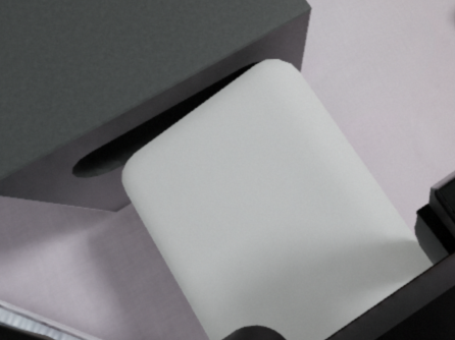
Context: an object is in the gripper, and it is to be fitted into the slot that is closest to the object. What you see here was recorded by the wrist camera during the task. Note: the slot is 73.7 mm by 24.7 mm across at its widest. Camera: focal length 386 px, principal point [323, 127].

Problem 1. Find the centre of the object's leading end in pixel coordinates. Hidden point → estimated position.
[199, 109]

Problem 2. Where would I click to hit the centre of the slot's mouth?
[179, 118]

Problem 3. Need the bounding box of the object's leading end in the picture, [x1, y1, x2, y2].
[121, 53, 273, 158]

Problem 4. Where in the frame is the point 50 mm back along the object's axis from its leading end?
[279, 236]

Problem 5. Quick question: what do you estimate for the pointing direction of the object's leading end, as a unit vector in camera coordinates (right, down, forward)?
[-0.56, -0.81, 0.17]

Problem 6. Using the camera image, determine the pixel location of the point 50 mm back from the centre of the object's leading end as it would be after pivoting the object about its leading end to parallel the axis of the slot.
[280, 235]

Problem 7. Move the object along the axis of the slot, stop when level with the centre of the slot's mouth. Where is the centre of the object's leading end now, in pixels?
[194, 102]

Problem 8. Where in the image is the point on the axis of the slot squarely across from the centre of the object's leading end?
[184, 125]

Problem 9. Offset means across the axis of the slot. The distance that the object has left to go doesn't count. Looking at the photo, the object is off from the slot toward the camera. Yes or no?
Yes

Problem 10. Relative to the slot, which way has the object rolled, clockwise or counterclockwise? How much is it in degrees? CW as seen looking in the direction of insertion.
Counterclockwise, 18.6 degrees

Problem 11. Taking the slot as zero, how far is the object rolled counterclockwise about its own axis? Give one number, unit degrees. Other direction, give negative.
+18.6

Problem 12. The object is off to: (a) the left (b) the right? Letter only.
b

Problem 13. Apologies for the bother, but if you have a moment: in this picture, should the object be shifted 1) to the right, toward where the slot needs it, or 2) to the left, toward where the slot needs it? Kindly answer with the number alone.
2

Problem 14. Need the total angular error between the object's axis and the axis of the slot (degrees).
0.9 degrees
